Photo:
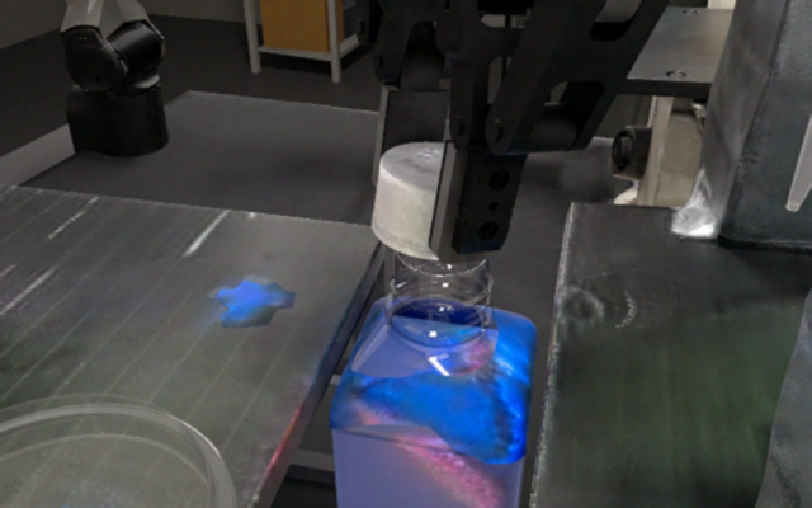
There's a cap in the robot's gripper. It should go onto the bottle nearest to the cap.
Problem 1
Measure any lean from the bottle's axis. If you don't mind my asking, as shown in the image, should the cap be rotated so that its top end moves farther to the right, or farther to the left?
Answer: Its top end should move 6° farther to the left.

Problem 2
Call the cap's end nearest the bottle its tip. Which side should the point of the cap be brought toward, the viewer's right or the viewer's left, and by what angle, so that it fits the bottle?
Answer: The viewer's right, 6°

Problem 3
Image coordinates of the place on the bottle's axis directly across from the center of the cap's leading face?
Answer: (442, 226)

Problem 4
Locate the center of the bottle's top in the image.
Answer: (442, 249)

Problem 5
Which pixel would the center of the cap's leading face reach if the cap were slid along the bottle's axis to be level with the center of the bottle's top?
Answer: (432, 251)

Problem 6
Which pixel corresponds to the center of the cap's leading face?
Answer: (432, 229)

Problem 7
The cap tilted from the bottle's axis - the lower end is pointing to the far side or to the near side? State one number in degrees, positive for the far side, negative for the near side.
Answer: -2

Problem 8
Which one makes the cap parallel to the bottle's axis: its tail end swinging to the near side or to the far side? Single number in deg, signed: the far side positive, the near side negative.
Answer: -2

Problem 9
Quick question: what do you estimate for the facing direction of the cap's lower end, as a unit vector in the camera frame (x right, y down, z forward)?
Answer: [-0.10, 0.86, 0.50]

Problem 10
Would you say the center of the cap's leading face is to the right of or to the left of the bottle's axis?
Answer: Left

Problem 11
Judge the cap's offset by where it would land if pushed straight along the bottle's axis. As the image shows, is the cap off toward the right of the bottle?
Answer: No

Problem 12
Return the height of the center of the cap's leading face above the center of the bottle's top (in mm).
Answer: 8.8 mm

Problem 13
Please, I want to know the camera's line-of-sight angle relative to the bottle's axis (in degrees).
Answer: 59 deg

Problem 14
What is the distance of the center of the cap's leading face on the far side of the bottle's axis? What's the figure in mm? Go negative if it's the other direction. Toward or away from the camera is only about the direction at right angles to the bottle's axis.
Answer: -1.8

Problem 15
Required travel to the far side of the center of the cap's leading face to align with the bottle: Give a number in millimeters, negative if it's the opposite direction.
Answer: 1.8
